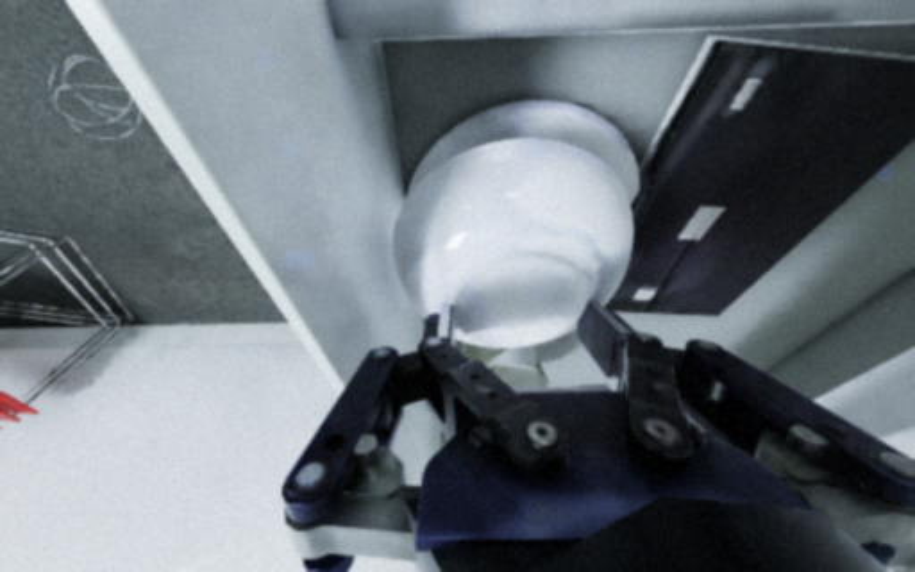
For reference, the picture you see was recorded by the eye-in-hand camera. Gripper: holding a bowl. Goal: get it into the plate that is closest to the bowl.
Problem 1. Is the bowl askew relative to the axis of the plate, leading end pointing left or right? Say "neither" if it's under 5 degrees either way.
neither
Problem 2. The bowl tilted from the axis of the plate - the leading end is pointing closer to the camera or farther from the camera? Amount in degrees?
0 degrees
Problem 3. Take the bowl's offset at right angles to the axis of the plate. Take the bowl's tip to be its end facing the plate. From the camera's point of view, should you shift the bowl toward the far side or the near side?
The far side
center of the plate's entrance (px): (518,227)
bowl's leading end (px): (508,257)
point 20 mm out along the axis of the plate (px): (522,244)
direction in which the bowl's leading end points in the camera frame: [-0.02, -0.72, 0.69]
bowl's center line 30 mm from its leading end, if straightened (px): (515,296)
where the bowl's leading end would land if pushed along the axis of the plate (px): (499,207)
